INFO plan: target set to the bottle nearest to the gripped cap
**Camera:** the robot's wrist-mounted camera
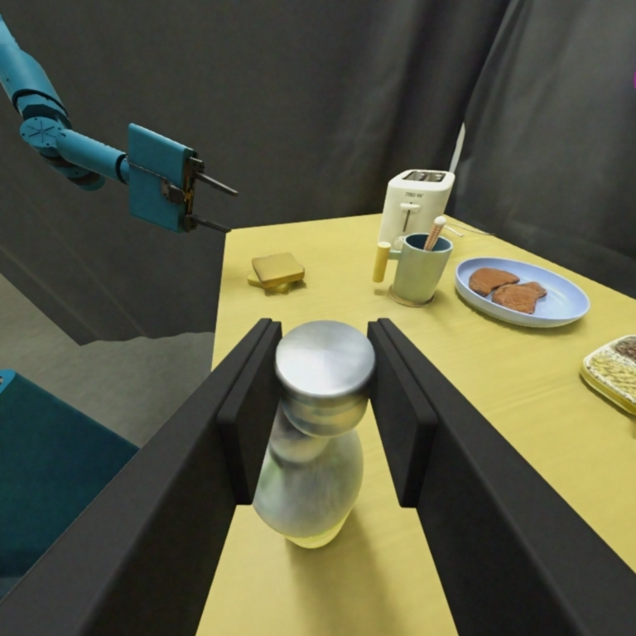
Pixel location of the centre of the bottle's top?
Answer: (295, 402)
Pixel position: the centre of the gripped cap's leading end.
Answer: (324, 395)
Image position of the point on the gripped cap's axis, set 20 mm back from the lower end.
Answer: (324, 355)
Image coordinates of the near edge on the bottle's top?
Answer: (296, 442)
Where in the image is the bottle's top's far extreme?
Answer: (294, 371)
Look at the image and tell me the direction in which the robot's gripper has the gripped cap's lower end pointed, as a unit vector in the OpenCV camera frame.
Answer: [0.02, 0.79, 0.61]
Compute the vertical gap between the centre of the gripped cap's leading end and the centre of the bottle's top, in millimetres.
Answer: 7.7 mm
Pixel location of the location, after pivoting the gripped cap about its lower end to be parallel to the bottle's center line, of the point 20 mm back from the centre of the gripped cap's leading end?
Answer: (324, 359)
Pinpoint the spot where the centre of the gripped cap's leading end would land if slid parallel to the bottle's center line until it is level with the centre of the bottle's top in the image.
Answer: (324, 406)
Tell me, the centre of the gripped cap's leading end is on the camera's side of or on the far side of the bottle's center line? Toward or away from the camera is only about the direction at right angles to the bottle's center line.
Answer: Camera's side
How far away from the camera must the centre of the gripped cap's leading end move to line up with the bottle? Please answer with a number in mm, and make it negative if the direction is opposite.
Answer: 2.6
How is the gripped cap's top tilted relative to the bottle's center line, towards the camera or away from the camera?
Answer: Away
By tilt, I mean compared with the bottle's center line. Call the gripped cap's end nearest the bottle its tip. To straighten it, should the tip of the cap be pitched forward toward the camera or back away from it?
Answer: The tip should be pitched back away from the camera.
